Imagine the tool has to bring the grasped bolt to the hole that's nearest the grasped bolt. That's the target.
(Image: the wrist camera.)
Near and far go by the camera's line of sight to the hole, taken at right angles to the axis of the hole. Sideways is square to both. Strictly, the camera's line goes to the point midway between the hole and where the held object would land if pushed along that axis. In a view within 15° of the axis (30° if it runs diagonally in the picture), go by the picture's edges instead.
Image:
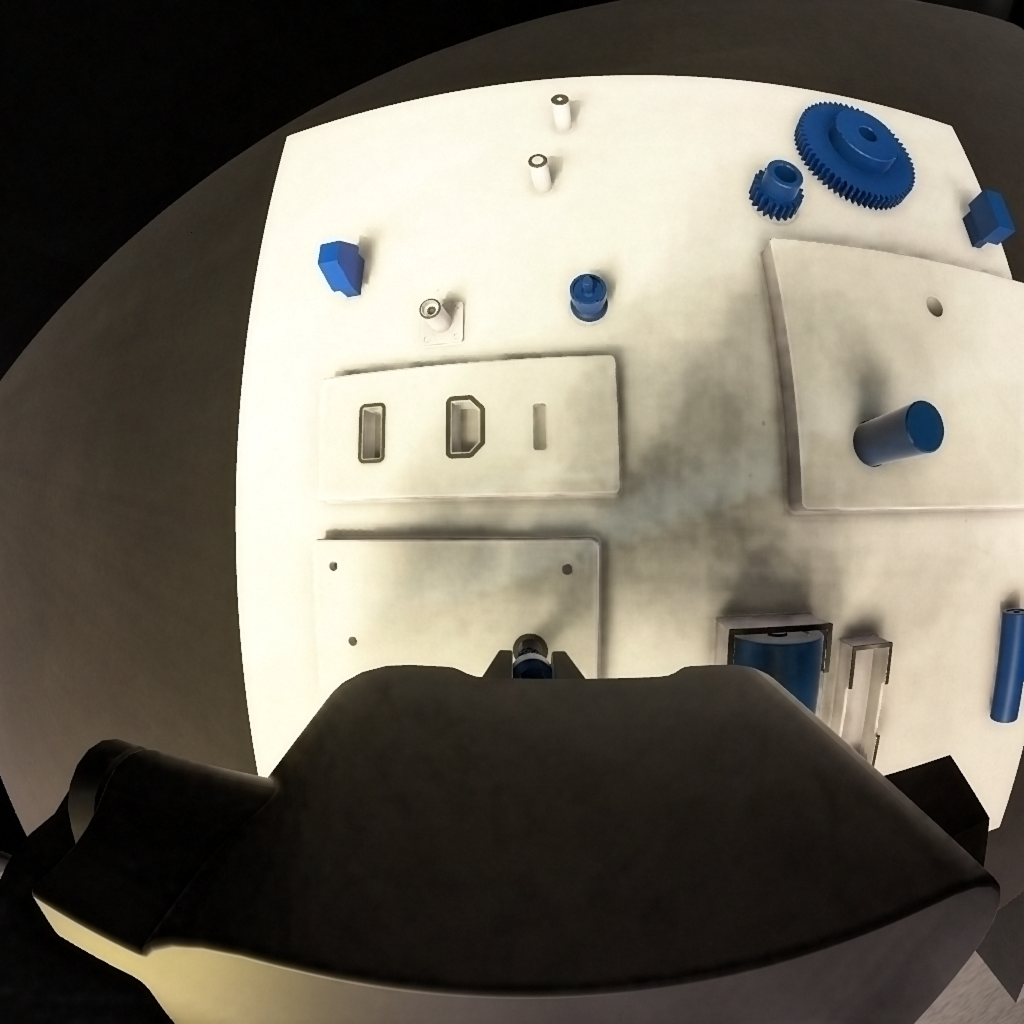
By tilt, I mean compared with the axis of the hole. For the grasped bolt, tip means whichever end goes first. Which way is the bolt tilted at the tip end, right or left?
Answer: Left
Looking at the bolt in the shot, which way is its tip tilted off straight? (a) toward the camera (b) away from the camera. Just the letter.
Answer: b
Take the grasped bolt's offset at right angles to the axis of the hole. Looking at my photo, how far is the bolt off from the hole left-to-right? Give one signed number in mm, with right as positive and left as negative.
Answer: +0.9 mm
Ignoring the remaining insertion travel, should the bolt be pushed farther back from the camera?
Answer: No.
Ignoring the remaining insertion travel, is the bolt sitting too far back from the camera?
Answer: Yes.
